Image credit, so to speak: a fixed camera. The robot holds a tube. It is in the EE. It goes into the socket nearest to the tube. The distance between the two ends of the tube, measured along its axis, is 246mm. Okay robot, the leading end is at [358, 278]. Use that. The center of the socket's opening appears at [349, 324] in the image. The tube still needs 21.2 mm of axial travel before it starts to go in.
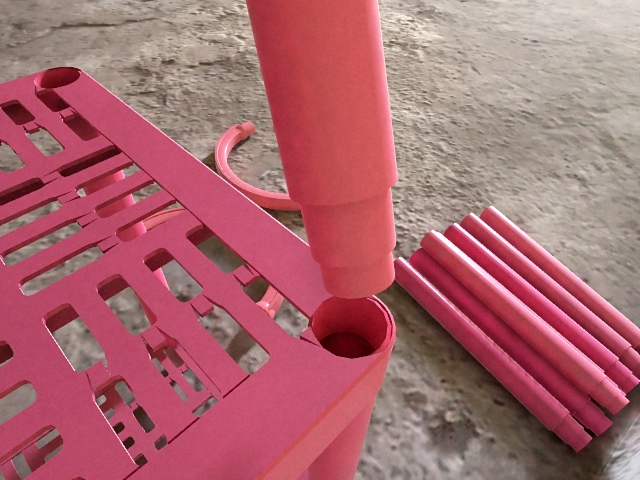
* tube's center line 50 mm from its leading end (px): [322, 66]
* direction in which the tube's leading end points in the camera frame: [0.18, 0.90, 0.40]
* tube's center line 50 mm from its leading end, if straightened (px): [383, 91]
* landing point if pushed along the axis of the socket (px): [352, 324]
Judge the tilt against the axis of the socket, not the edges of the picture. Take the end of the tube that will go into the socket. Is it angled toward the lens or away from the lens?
Toward the lens
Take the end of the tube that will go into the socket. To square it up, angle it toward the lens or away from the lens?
Away from the lens
